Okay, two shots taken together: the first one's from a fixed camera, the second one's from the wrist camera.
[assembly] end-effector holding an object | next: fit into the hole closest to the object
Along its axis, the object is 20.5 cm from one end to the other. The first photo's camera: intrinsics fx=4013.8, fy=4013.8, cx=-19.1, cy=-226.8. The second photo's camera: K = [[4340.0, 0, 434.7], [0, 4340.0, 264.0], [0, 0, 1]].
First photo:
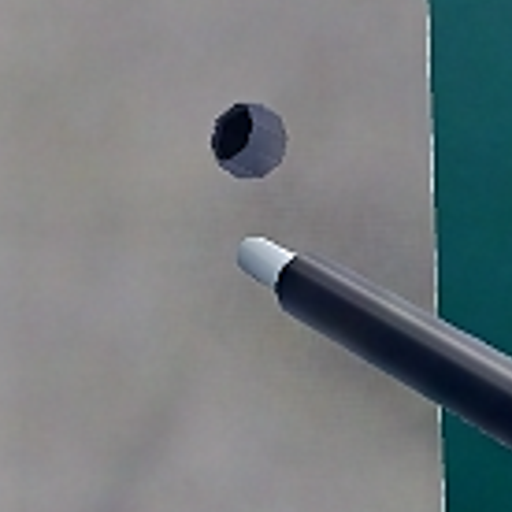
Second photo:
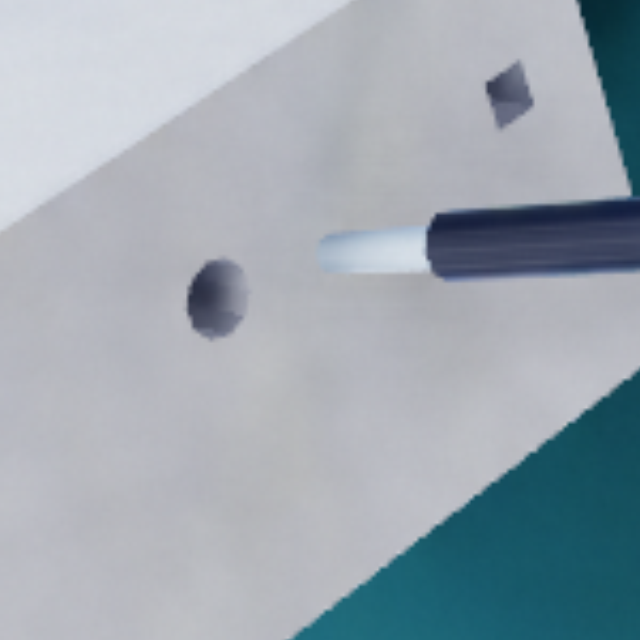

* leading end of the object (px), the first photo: [253, 255]
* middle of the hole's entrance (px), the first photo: [249, 140]
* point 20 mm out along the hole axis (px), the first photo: [307, 168]
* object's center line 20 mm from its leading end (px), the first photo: [367, 321]
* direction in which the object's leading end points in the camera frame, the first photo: [-0.26, -0.07, 0.96]
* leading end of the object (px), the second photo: [330, 254]
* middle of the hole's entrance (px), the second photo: [218, 298]
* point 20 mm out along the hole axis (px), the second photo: [457, 351]
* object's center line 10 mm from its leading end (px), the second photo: [450, 246]
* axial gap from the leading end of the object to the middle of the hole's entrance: 3 mm
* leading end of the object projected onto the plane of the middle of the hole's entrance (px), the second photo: [301, 247]
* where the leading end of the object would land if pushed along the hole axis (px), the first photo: [246, 250]
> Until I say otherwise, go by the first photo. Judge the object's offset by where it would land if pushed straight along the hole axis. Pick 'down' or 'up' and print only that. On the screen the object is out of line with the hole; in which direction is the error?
down
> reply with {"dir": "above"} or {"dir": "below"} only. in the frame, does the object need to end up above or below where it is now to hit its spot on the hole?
{"dir": "above"}
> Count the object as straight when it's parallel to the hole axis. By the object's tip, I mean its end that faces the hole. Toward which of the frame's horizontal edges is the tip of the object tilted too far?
Toward the top edge
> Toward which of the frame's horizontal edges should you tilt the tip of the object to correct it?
Toward the bottom edge
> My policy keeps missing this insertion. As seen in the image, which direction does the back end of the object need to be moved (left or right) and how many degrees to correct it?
Left, 9 degrees
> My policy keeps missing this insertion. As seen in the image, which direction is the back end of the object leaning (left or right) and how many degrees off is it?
Right, 9 degrees
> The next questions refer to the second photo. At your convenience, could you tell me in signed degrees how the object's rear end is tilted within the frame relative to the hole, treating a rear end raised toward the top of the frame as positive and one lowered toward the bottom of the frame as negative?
+10°
